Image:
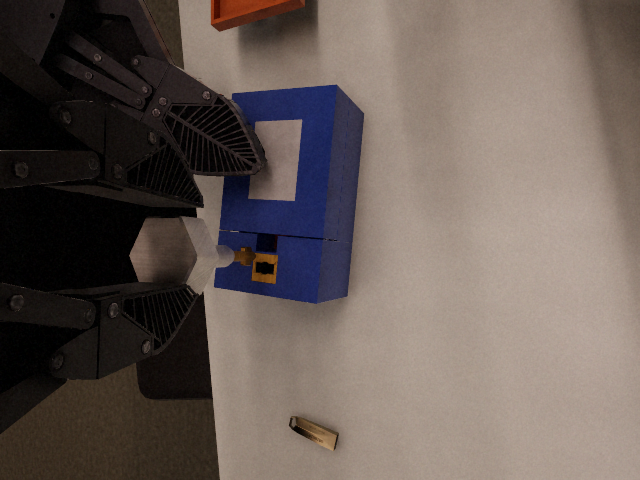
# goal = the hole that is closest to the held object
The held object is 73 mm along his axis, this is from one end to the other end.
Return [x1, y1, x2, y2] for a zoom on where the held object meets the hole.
[200, 210, 300, 310]
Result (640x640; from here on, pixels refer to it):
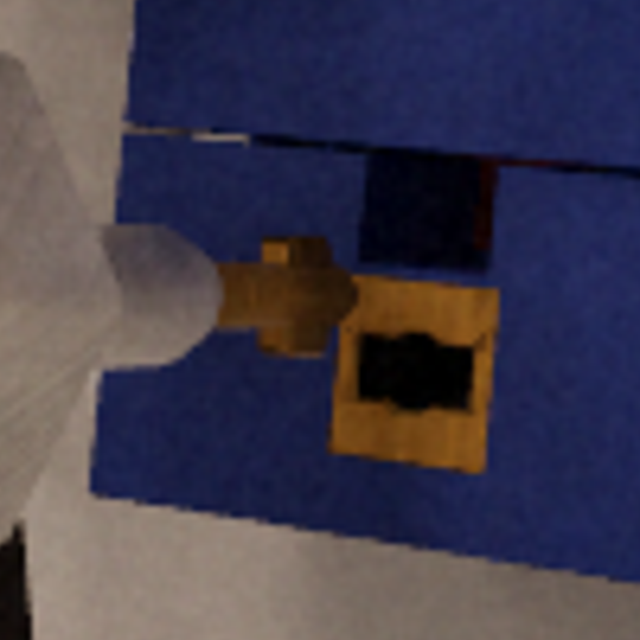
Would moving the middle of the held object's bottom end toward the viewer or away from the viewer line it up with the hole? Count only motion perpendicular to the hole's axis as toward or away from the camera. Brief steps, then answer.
Leading end at (346, 294), hole at (412, 372)
Gap along the axis ≈ 9.3 mm
Pushed straight in, it lands at (399, 295)
Its miss has a component of 12.6 px away from the viewer
Scale that way ≈ 8.72 px/mm
Offset = 12.6 / 8.72 = 1.4 mm
Final answer: Toward
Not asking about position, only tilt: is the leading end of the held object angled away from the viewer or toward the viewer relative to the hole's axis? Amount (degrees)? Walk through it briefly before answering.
If it were straight, the held object would be seen about 34° from end-on
It's seen about 34° from end-on
Its rear end leans 34 - 34 = 0°
Final answer: 0 deg
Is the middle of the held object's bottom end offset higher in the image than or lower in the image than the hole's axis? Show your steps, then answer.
Leading end at (346, 294), hole at (412, 372)
Gap along the axis ≈ 9.3 mm
Pushed straight in, it lands at (399, 295)
Its miss has a component of 76.4 px toward the top of the picture
Scale that way ≈ 10.22 px/mm
Offset = 76.4 / 10.22 = 7.5 mm
Final answer: Higher
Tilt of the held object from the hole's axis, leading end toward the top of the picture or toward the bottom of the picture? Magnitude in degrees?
1 deg up
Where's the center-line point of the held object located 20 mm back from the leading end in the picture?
(216, 295)
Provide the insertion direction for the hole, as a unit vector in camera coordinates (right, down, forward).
[0.41, 0.04, 0.91]
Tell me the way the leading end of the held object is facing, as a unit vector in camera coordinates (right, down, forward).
[0.42, 0.03, 0.91]
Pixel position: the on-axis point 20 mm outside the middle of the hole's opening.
(294, 376)
